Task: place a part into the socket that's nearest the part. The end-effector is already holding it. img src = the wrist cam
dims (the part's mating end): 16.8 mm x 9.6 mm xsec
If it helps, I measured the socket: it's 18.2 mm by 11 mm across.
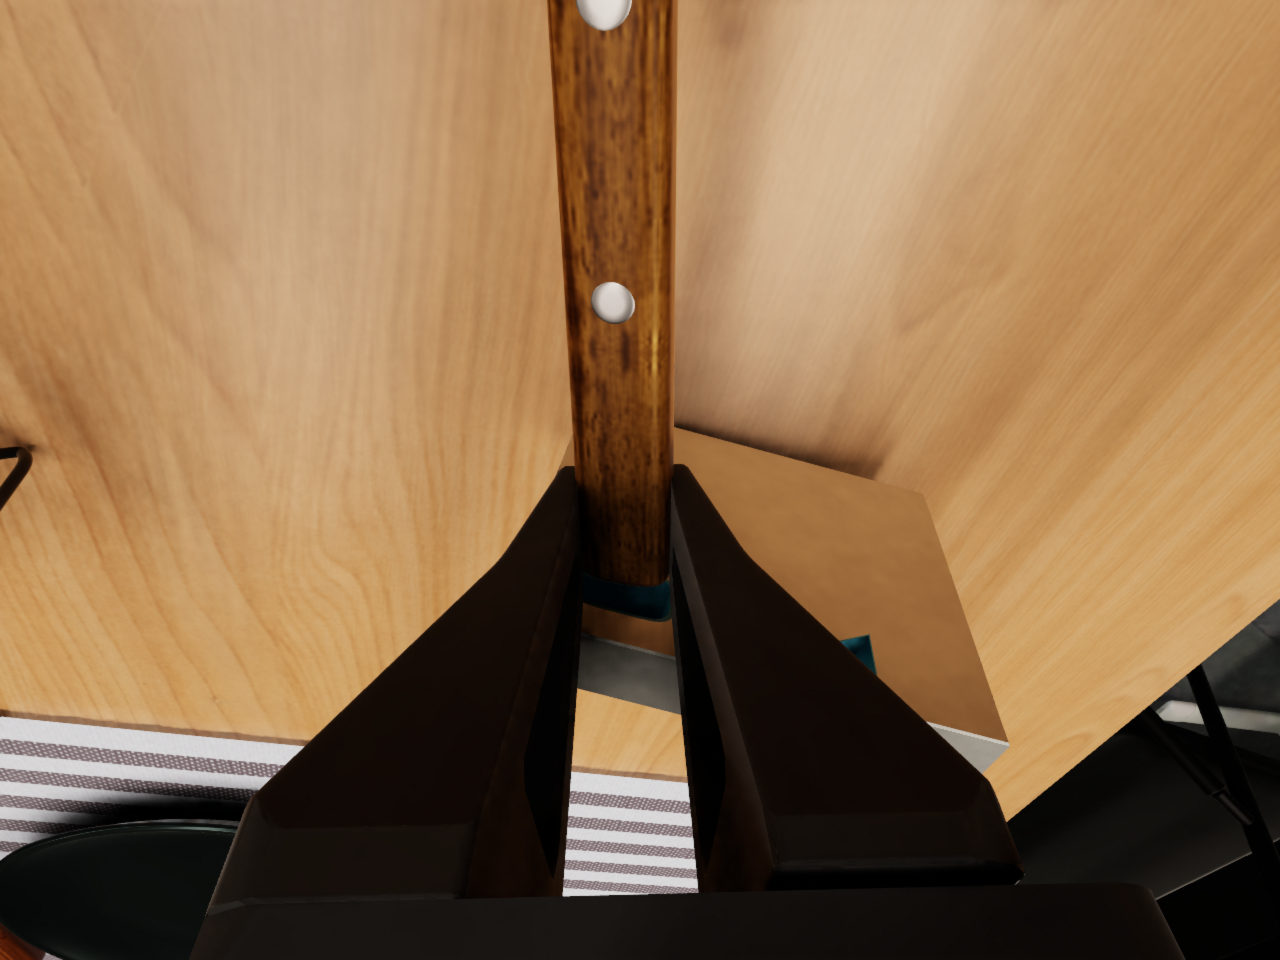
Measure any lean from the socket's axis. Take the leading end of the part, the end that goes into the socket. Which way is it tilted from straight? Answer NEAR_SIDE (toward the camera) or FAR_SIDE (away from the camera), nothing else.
FAR_SIDE
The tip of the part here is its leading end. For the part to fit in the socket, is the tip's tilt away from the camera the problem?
Yes
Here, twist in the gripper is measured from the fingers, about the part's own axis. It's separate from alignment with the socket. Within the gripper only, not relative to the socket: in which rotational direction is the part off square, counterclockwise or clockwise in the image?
Clockwise
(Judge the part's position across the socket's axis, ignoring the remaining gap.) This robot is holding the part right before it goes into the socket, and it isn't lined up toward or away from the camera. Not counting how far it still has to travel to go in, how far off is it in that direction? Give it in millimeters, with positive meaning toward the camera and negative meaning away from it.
-2 mm
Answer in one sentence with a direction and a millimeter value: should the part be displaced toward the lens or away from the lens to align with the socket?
It should be displaced 2 mm toward the lens.
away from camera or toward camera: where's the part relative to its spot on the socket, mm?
away from camera, 2 mm
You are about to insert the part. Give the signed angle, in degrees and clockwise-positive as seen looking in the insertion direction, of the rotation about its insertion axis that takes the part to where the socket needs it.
-3.4°
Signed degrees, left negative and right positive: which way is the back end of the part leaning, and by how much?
-12.8°
